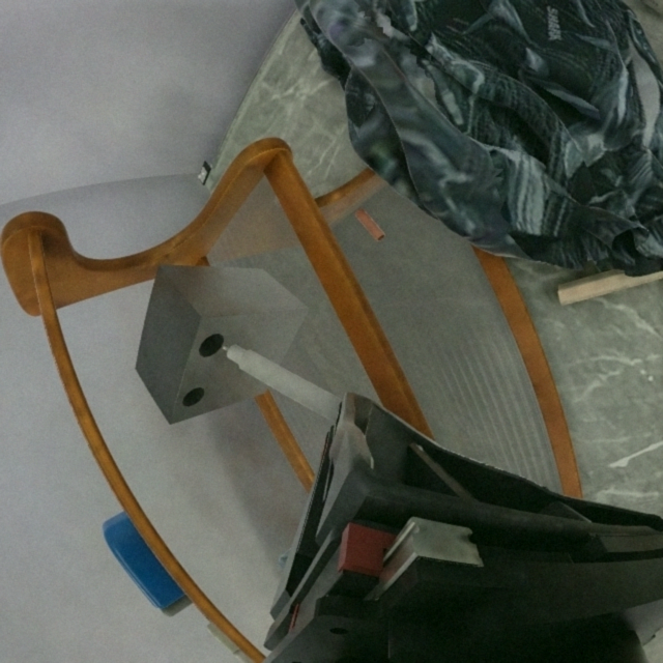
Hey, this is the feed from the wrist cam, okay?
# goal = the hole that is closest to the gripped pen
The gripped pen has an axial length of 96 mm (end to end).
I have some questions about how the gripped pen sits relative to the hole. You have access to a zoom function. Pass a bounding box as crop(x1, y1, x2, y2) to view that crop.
crop(180, 290, 290, 400)
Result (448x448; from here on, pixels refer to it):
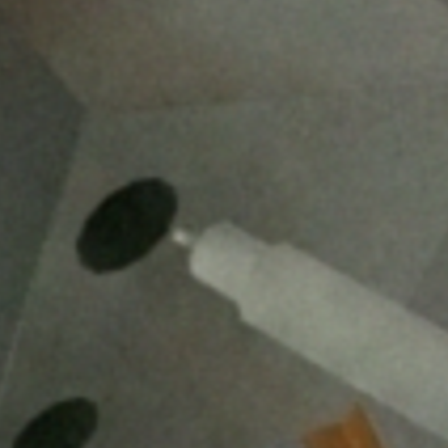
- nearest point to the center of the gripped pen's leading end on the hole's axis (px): [136, 237]
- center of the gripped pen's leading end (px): [176, 229]
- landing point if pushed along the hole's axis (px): [167, 218]
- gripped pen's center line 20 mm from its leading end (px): [307, 306]
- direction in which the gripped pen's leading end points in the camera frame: [-0.86, -0.40, 0.32]
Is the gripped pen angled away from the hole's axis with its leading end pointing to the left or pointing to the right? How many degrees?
left, 15 degrees
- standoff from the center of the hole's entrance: 2 mm
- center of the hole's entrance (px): [127, 226]
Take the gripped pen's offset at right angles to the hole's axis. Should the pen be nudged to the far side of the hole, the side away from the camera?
No
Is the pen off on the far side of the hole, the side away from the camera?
Yes
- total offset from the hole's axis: 6 mm
